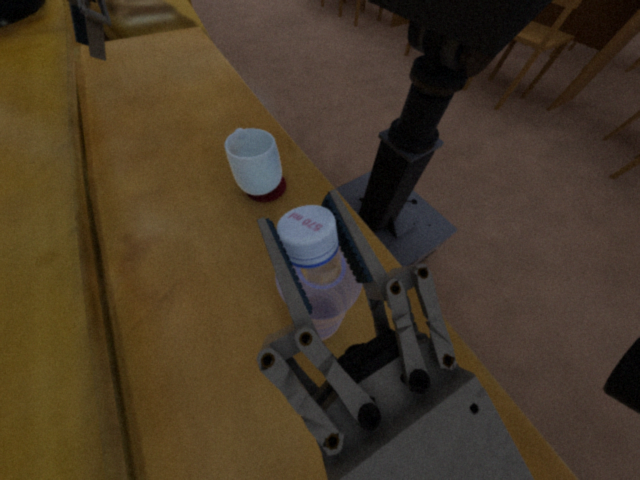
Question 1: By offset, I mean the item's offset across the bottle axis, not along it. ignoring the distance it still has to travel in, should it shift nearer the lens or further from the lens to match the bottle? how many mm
nearer the lens, 3 mm
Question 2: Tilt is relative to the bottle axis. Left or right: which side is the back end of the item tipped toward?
Left
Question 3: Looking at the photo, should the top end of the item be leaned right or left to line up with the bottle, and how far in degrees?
Right, 9°
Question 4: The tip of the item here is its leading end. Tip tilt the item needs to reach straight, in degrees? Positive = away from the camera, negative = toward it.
+17°
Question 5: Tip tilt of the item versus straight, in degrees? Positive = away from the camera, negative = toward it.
-17°
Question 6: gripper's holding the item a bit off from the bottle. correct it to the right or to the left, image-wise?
to the right
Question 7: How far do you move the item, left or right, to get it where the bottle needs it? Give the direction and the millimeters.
5 mm right
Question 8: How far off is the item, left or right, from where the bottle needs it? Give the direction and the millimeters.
5 mm left
